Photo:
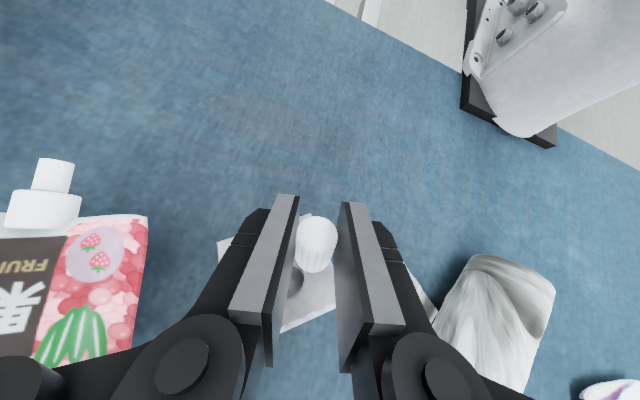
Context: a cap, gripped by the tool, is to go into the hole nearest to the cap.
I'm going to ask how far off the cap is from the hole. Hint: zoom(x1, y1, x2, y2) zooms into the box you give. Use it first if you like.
zoom(240, 200, 380, 340)
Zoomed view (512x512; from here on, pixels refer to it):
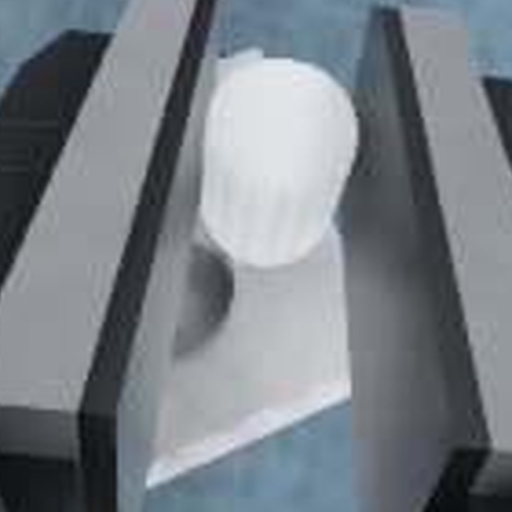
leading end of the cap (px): (265, 206)
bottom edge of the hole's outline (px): (156, 363)
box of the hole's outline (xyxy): [93, 215, 234, 362]
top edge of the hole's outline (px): (171, 214)
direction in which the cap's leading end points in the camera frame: [-0.11, 0.65, 0.75]
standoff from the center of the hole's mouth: 24.3 mm
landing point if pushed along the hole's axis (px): (262, 267)
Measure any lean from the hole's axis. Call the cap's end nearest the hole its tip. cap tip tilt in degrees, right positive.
-4
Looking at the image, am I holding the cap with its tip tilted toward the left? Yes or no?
Yes
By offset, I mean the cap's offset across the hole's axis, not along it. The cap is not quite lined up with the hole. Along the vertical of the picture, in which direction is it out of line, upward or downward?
Upward
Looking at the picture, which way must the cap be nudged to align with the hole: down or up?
Down
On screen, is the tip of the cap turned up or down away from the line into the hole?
down
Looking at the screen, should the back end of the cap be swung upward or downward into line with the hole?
downward
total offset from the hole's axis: 13.1 mm
